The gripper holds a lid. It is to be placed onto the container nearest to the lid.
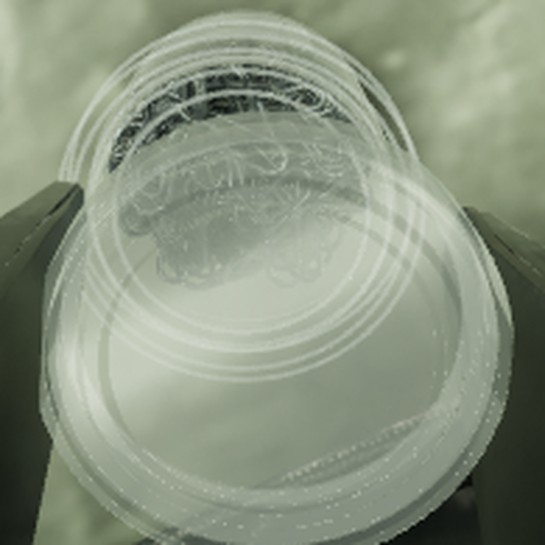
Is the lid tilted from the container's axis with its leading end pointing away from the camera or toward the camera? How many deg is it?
0°
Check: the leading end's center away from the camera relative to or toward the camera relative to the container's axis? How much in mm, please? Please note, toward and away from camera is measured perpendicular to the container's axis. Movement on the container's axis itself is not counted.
away, 4.9 mm
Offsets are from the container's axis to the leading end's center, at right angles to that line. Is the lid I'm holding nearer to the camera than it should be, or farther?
It's farther than it should be.
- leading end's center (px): (270, 324)
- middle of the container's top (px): (241, 218)
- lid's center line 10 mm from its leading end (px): (272, 360)
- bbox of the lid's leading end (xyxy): [49, 110, 491, 511]
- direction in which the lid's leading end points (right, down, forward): [0.00, -0.30, 0.95]
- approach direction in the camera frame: [0.00, -0.30, 0.95]
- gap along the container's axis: 27.9 mm
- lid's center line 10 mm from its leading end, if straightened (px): (271, 361)
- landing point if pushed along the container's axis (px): (267, 247)
